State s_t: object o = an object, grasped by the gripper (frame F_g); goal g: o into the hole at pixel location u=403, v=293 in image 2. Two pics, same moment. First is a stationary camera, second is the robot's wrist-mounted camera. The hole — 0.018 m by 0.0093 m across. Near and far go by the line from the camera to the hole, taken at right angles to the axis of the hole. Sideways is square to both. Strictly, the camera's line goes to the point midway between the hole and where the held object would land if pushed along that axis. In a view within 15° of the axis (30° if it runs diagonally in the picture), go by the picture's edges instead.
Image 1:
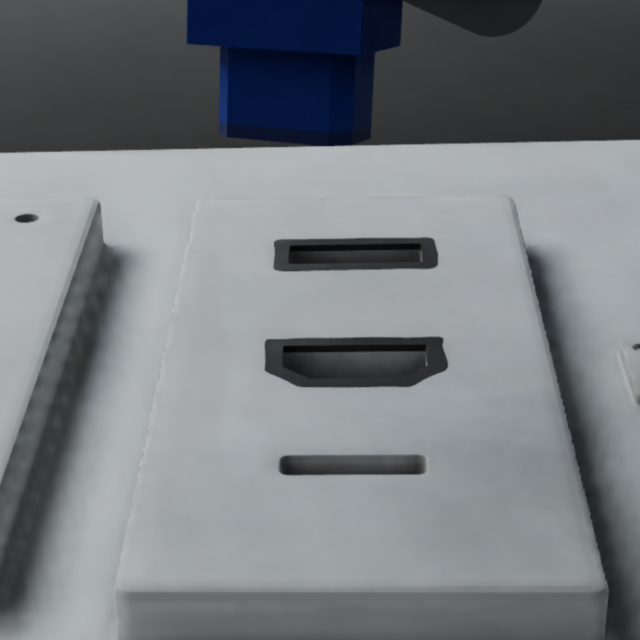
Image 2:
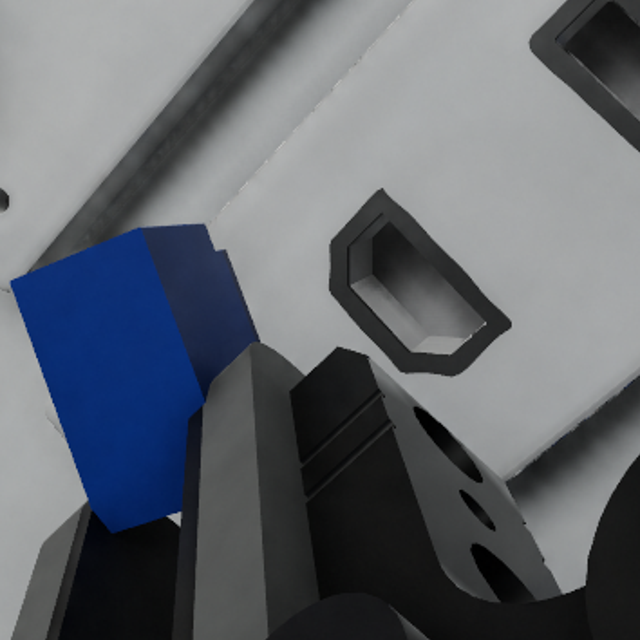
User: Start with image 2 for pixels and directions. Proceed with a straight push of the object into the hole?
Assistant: Not yet. Tilt the object's back end 9° further from the camera, pivoting on its leading end. Turn it 22° anticlockwise, as seen from its back end. Shift the object 5 mm toward the bottom of the picture and 9 mm nearer to the camera. Then push it straight in.

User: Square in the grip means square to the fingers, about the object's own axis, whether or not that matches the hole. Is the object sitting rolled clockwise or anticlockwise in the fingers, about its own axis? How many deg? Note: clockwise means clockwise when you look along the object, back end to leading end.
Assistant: clockwise, 23°
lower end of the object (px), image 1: [290, 137]
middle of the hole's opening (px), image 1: [353, 361]
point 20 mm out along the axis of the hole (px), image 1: [354, 210]
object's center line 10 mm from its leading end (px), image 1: [293, 45]
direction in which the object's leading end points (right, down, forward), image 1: [-0.01, 0.92, 0.40]
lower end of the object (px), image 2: [220, 339]
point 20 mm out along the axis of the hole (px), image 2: [355, 323]
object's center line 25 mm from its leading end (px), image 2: [124, 382]
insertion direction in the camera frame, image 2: [0.41, -0.12, 0.90]
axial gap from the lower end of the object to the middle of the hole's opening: 31 mm
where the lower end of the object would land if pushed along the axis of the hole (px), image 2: [324, 289]
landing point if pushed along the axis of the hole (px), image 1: [294, 387]
